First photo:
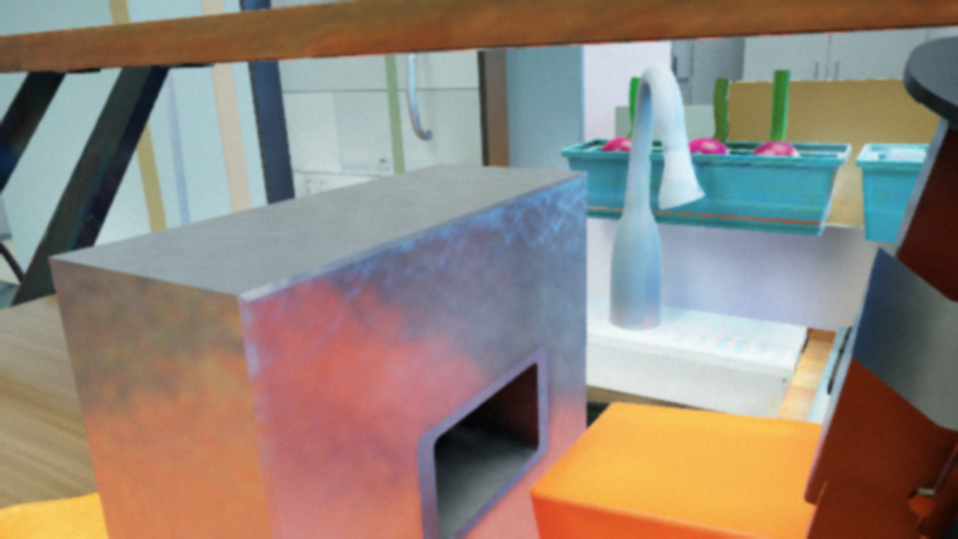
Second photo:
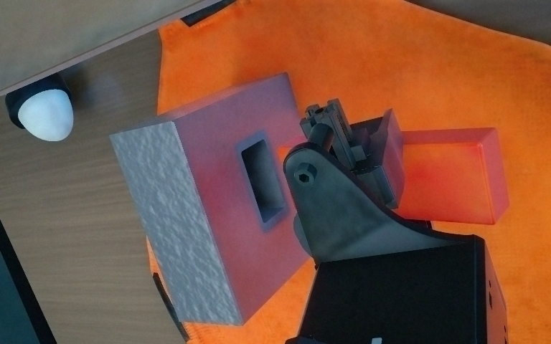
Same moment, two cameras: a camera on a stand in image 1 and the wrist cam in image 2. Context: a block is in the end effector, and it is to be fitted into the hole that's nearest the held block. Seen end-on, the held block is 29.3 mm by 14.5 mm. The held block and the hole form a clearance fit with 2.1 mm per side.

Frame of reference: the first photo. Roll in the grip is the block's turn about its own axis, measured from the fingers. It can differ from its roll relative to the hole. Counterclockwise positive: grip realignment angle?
+13°
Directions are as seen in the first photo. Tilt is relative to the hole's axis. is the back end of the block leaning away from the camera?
no
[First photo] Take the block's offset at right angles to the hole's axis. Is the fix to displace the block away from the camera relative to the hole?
No
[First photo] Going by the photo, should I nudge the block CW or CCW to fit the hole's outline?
Nudge it 3° CW.
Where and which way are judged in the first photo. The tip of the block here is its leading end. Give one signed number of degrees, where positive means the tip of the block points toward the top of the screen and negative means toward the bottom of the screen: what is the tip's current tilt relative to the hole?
-5
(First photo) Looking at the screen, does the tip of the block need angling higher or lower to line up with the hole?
Higher
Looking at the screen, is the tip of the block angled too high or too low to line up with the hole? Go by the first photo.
Too low
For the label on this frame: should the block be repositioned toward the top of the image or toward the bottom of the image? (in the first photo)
Top
